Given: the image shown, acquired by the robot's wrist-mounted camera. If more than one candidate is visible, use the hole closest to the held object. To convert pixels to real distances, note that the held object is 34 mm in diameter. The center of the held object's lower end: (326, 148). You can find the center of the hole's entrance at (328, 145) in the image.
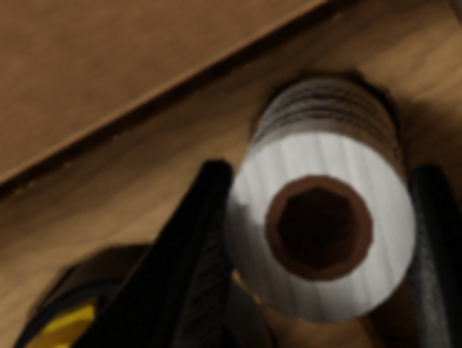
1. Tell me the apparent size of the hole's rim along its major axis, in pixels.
161 px

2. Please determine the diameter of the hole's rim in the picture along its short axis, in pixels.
154 px

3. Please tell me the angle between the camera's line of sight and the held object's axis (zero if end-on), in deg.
17°

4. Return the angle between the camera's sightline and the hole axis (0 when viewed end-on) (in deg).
14°

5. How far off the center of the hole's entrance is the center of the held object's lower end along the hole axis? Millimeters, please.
Can't tell exactly when looking along the axis: probably 0 to 17 mm. A look from the side would settle it.

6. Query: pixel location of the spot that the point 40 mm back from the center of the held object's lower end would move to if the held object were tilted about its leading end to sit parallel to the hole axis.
(319, 204)

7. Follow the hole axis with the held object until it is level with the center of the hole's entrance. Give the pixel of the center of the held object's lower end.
(326, 143)

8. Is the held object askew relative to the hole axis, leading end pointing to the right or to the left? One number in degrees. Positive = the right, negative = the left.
0

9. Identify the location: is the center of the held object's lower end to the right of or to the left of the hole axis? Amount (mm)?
left, 0.4 mm

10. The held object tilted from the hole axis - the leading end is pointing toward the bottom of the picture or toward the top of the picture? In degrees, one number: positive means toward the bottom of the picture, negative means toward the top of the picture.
-3

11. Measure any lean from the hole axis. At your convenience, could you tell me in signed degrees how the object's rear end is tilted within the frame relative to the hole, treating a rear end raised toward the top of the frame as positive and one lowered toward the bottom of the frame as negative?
-3°
